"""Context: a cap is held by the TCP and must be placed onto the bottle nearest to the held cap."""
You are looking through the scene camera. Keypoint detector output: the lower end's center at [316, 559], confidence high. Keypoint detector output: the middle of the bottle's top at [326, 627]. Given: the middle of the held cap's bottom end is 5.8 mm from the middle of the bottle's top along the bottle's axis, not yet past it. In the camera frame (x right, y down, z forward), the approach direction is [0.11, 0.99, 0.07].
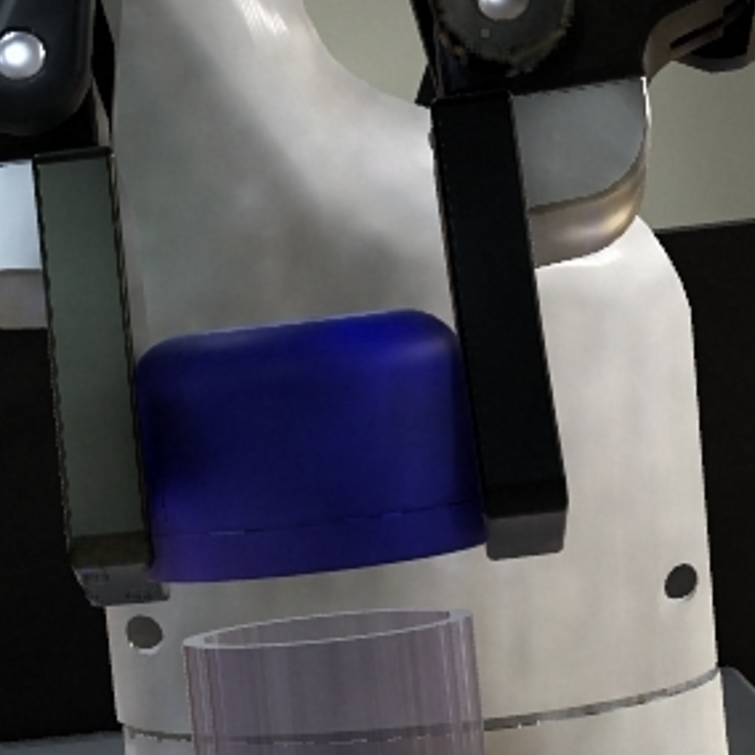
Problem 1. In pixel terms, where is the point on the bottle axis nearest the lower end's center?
[319, 560]
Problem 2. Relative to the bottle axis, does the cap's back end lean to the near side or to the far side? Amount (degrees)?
0°
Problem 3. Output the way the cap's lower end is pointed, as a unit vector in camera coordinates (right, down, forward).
[0.12, 0.99, 0.07]
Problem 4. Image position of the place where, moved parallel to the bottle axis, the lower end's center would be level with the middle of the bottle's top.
[323, 625]
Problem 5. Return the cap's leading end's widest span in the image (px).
351 px
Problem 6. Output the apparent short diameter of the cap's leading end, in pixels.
28 px
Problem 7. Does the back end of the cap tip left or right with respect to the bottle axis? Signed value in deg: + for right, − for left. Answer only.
-1
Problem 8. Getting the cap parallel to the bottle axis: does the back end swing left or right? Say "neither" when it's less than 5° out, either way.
neither
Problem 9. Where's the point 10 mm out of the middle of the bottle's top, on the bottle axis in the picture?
[314, 512]
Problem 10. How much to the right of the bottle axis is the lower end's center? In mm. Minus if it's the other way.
0
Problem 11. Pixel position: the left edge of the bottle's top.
[180, 642]
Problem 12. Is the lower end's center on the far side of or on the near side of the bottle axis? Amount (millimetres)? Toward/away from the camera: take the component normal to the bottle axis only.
Hard to tell from this view: probably between 2 mm to the near side and 8 mm to the far side. A closer look or another angle would help.
